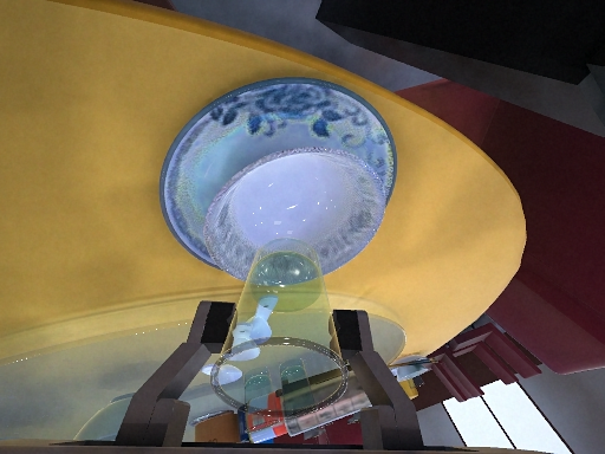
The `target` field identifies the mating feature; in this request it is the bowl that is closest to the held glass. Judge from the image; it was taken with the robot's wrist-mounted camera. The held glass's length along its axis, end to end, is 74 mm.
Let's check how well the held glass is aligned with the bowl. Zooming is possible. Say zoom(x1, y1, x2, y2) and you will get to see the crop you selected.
zoom(120, 104, 470, 454)
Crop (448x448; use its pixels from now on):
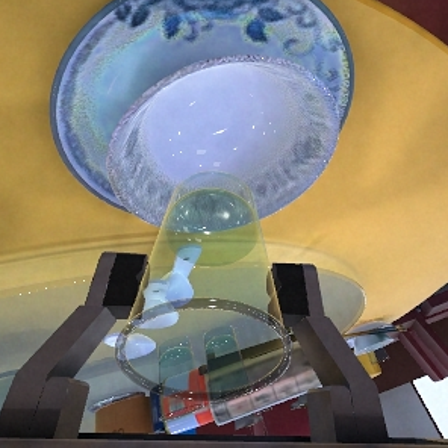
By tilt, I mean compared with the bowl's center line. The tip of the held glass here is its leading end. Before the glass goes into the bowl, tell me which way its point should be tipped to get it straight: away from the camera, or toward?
Toward
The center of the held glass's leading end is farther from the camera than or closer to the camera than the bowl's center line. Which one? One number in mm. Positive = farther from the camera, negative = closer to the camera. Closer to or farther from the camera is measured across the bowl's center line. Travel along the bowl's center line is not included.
14
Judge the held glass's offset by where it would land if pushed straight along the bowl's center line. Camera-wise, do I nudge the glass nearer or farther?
nearer
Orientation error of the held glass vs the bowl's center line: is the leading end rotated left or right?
Right
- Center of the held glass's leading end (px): (213, 202)
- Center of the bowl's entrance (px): (232, 166)
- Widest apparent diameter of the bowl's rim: 229 px
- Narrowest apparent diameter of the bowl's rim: 158 px
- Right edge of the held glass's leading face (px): (251, 194)
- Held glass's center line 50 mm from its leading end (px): (208, 289)
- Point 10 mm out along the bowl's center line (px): (238, 181)
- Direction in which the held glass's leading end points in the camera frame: [-0.02, -0.49, 0.87]
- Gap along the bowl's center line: 7 mm
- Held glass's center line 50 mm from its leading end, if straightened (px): (240, 304)
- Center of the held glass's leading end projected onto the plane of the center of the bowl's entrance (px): (210, 192)
